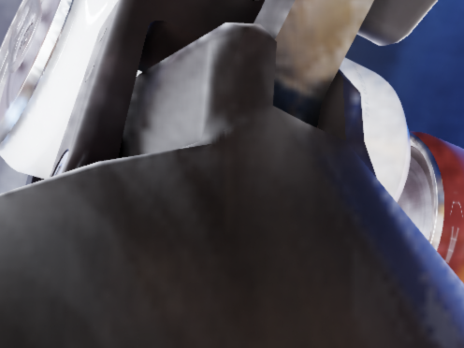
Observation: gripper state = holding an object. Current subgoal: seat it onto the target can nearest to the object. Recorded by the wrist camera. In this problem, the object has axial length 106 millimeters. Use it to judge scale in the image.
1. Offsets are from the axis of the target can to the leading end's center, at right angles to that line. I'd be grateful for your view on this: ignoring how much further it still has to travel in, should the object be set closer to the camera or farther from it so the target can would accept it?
closer
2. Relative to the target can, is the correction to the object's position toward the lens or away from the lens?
Toward the lens
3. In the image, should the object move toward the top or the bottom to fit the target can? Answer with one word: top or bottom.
bottom
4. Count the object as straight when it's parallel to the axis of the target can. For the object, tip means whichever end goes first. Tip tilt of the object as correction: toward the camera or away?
As correction, the tip should be tilted 4° toward the camera.
